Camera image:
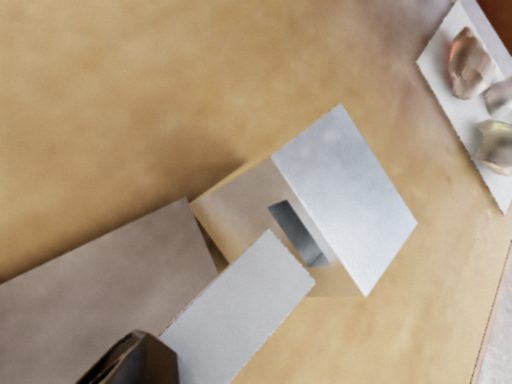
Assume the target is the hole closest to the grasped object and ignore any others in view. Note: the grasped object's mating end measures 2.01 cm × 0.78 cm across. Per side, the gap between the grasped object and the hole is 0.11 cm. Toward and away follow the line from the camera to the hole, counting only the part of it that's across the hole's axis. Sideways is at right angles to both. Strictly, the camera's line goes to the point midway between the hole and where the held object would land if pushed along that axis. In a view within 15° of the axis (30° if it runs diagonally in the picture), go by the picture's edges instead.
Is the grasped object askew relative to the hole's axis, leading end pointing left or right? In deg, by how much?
0 degrees
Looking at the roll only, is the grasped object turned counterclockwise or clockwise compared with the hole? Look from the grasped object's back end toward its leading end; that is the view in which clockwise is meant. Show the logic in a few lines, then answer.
Across its leading end, its midline runs from [264, 230] to [312, 282]
Matched to the hole, that would run from [267, 229] to [308, 282]
So it's rolled about 13° counterclockwise
So: counterclockwise
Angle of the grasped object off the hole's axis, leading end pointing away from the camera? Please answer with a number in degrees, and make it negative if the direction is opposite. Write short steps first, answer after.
If it were straight, the grasped object would be seen about 59° from end-on
It's seen about 68° from end-on
Its back end leans 68 - 59 = 9° away from the camera, so its leading end points toward the camera
So: -9
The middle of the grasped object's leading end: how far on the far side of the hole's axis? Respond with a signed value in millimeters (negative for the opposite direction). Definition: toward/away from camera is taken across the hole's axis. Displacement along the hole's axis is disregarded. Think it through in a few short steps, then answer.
Leading end at [288, 256], hole at [298, 235]
Gap along the axis ≈ 4.7 mm
Pushed straight in, it lands at [297, 246]
Its miss has a component of 7.8 px away from the camera
Scale that way ≈ 1.93 px/mm
Offset = 7.8 / 1.93 = 4.0 mm
So: 4.0
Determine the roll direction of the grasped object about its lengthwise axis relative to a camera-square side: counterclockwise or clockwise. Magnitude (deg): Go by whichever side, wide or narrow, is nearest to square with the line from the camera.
clockwise, 7 degrees
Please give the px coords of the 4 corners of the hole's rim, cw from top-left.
[266, 207], [286, 199], [331, 264], [308, 267]
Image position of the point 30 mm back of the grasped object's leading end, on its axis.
[211, 335]
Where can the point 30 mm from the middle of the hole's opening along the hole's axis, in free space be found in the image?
[225, 308]
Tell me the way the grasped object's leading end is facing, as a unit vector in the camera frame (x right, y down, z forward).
[0.68, -0.59, 0.43]
